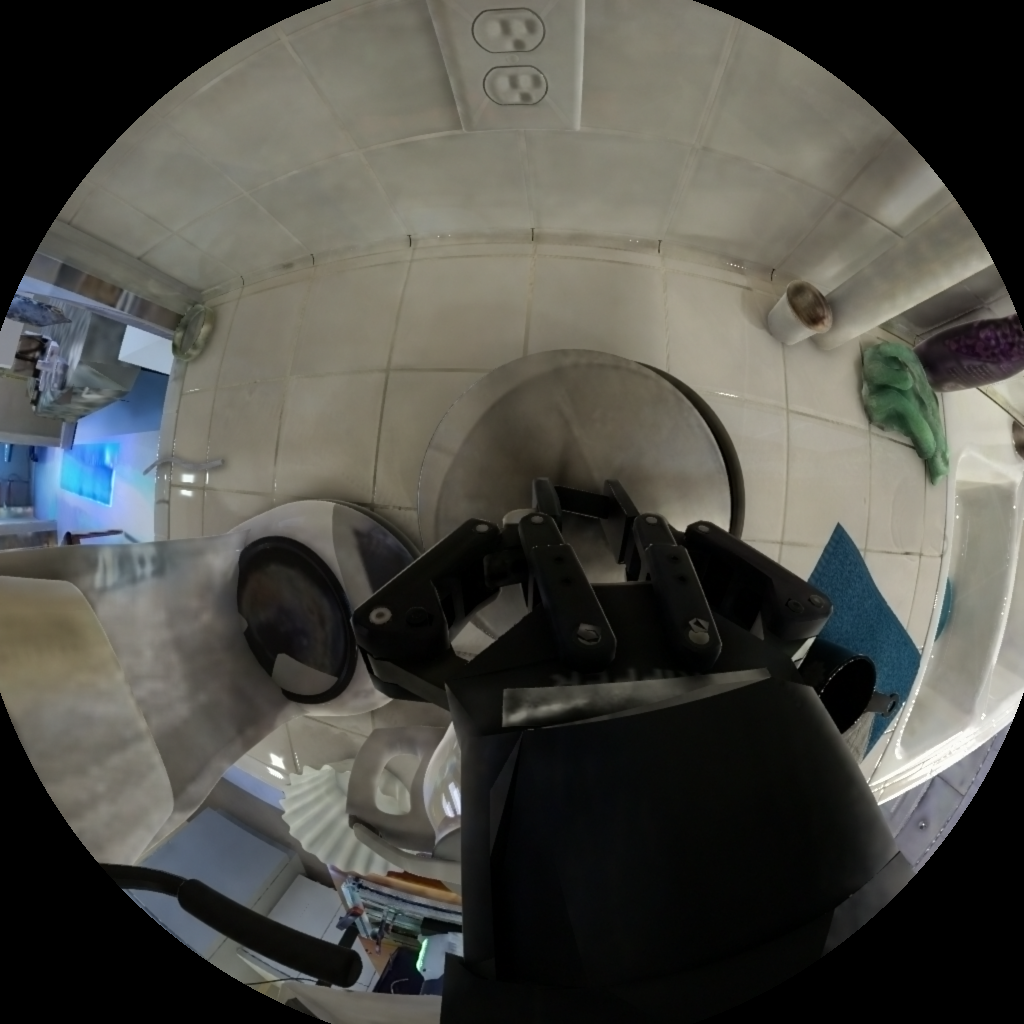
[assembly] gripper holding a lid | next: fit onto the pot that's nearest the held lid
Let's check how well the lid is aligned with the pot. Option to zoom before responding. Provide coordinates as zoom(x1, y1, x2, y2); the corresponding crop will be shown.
zoom(210, 250, 730, 770)
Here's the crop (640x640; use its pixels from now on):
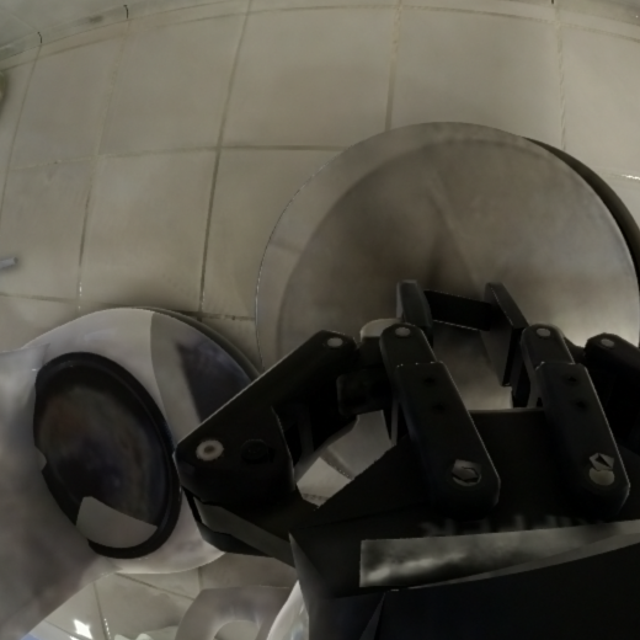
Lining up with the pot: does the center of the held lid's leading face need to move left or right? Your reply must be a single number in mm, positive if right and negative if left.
21.7
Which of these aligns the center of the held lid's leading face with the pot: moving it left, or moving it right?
Right
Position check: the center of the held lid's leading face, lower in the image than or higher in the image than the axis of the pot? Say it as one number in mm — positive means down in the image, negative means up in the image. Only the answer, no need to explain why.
0.7
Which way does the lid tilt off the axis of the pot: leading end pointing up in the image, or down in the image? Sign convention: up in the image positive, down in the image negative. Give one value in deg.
-2
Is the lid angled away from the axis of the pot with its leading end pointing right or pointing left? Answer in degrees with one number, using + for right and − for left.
1
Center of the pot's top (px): (496, 311)
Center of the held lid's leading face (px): (451, 313)
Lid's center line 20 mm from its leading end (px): (453, 312)
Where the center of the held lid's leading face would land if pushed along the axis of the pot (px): (449, 313)
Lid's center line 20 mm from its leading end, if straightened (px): (454, 313)
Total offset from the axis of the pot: 21.7 mm
